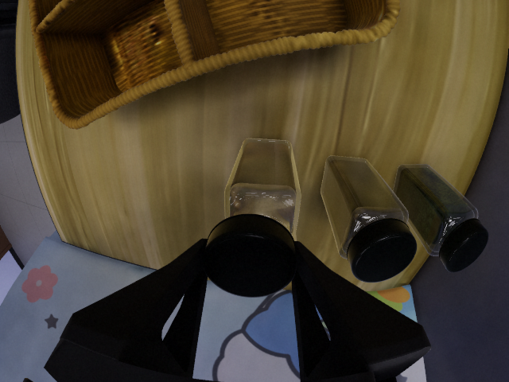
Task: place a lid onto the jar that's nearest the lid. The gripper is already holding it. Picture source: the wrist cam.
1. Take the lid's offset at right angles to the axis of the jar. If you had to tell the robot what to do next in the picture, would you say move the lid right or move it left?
I'd say move it right.
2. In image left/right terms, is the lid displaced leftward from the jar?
Yes
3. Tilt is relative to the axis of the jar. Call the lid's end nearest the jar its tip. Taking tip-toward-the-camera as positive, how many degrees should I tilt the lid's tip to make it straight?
4.8 degrees
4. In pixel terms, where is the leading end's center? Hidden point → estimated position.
[250, 250]
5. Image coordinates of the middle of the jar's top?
[259, 244]
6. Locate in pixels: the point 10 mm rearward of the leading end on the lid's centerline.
[249, 265]
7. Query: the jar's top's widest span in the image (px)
75
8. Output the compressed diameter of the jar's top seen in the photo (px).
54
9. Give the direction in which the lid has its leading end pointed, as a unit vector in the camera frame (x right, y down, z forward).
[0.06, -0.44, 0.90]
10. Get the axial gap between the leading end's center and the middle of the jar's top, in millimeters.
4.4
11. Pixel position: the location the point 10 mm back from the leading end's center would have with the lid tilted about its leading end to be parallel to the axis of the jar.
[249, 266]
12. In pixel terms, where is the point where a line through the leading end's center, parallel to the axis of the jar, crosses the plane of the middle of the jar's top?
[251, 244]
